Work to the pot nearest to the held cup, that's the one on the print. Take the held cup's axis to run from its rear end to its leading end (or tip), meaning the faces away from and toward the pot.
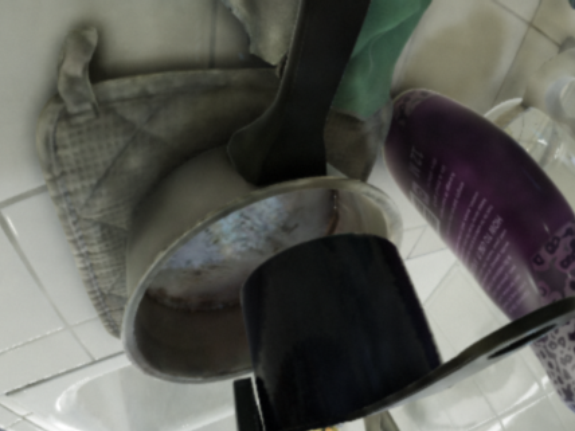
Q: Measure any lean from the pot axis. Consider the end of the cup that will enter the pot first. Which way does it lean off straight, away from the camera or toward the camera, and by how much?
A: Toward the camera, 6°
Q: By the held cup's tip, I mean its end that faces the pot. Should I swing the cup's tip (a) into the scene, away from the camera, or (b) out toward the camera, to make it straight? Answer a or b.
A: a
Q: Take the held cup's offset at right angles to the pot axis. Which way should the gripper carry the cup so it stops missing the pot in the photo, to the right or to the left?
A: It should carry it to the left.
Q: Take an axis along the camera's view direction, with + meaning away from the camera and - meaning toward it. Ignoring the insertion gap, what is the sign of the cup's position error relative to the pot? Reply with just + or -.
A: -
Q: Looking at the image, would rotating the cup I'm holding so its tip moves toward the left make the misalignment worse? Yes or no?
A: No
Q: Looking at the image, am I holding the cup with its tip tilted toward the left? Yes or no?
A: No
